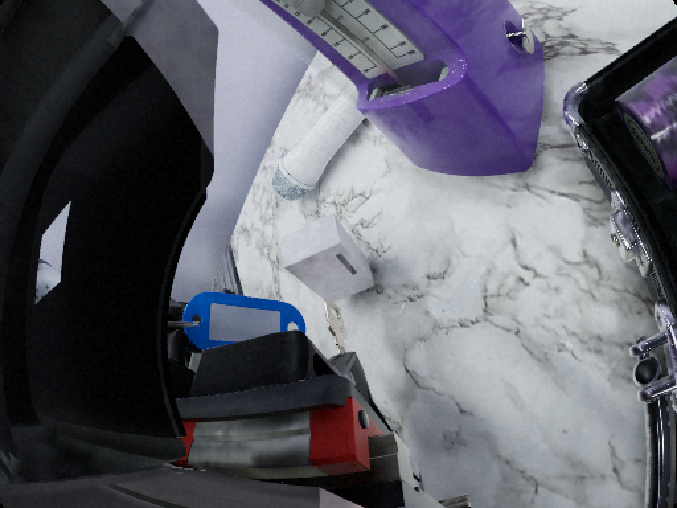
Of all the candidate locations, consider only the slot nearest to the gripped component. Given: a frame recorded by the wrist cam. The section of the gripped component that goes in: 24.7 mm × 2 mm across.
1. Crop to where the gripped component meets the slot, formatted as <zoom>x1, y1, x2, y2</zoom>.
<zoom>250, 240, 390, 380</zoom>
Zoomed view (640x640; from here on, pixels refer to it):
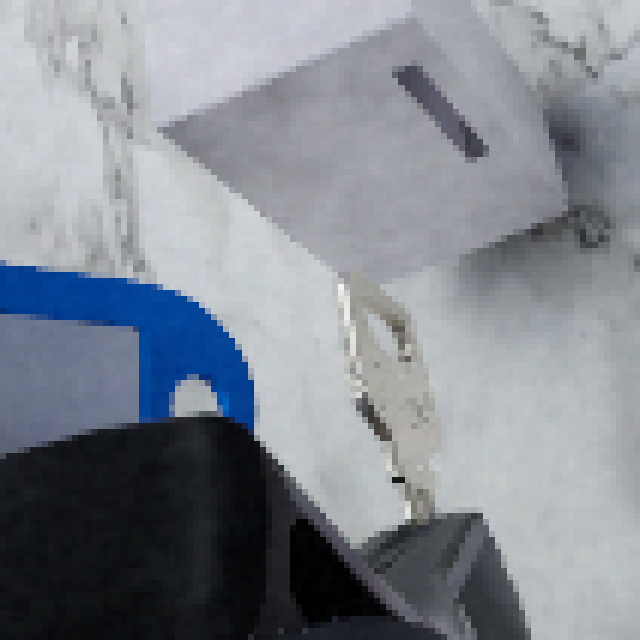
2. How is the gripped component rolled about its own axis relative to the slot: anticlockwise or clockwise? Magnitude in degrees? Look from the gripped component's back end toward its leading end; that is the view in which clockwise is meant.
Clockwise, 3°
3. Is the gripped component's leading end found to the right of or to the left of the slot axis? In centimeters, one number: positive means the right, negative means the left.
-1.38
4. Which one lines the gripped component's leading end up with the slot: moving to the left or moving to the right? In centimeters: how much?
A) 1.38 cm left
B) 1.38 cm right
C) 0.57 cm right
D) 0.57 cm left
B
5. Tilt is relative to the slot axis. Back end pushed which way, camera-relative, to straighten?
Toward the camera.
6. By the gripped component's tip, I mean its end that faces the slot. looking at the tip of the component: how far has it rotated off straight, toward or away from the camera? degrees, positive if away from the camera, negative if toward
-4°
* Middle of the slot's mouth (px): (444, 115)
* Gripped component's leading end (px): (372, 288)
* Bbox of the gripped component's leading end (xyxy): [331, 258, 410, 314]
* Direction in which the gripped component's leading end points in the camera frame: [-0.20, -0.82, 0.53]
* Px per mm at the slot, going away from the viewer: 4.2
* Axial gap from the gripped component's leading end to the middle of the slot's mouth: 2.26 cm
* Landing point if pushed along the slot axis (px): (344, 141)
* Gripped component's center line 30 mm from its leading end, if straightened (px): (416, 513)
